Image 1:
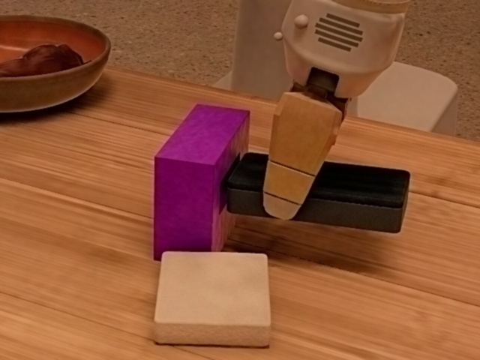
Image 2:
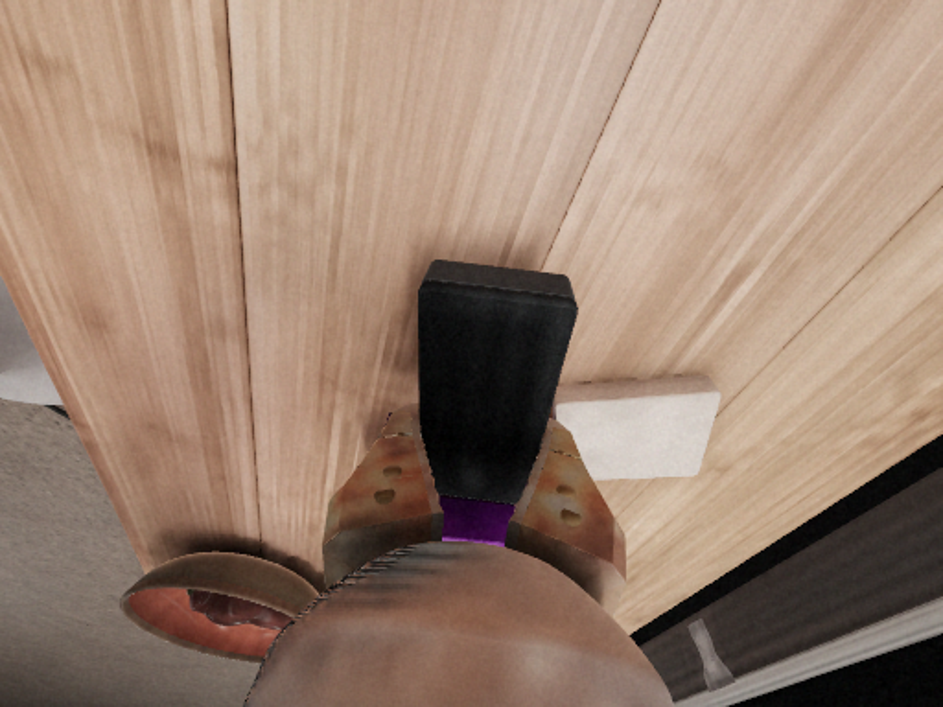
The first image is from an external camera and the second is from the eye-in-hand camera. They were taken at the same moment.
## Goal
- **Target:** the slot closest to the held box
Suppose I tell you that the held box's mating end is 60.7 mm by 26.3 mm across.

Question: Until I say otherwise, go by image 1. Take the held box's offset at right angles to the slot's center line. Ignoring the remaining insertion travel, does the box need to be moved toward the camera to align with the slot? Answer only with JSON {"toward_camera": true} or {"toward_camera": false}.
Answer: {"toward_camera": false}
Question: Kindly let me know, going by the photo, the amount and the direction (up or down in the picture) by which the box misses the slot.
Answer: Up, 1.8 mm
